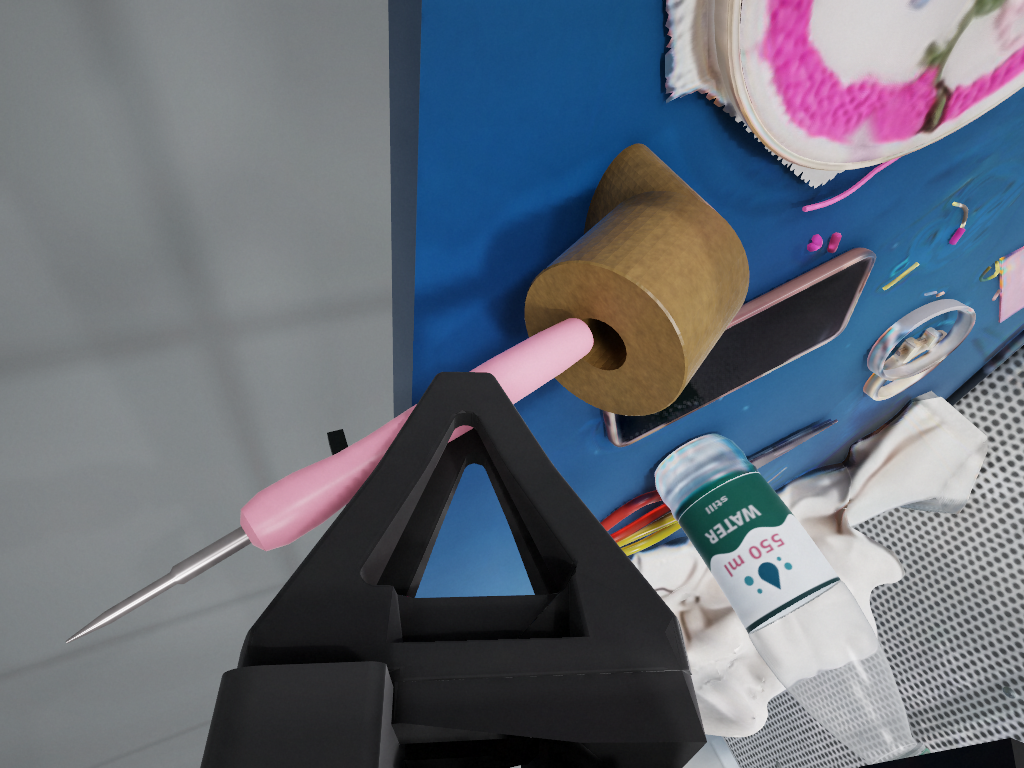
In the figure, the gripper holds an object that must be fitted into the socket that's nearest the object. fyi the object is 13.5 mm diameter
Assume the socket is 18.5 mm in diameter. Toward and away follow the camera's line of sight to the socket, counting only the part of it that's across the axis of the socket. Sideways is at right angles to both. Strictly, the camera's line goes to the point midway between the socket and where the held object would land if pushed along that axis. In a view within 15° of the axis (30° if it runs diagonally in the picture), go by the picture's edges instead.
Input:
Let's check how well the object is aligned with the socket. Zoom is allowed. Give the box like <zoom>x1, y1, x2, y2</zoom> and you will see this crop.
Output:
<zoom>500, 280, 680, 460</zoom>
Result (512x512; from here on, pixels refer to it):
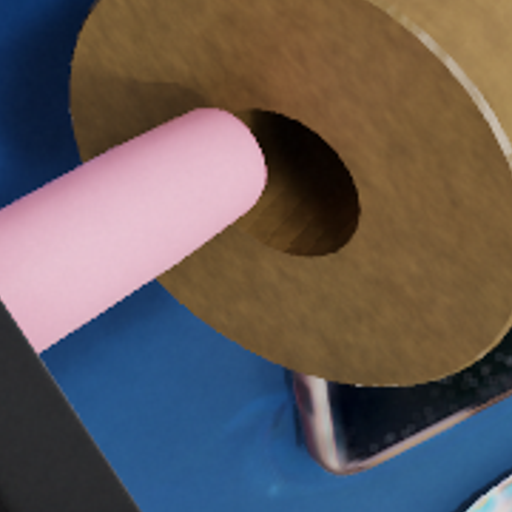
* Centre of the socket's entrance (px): (280, 185)
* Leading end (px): (228, 155)
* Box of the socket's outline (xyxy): [204, 108, 360, 257]
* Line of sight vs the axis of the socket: 47.8°
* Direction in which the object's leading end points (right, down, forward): [0.76, -0.46, 0.46]
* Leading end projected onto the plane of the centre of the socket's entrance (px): (244, 138)
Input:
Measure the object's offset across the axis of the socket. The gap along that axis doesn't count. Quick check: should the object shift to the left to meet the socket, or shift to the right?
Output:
It should shift to the right.
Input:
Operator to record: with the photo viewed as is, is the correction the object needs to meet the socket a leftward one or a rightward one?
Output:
Rightward
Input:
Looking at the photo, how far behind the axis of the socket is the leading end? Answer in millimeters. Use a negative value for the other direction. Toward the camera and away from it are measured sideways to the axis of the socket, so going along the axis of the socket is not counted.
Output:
-2
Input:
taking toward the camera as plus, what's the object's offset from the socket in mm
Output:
+2 mm
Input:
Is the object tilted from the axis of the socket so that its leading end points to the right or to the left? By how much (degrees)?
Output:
12.7° right
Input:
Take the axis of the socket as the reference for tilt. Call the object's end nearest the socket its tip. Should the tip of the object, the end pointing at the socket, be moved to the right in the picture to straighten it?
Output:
No
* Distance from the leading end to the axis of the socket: 6 mm
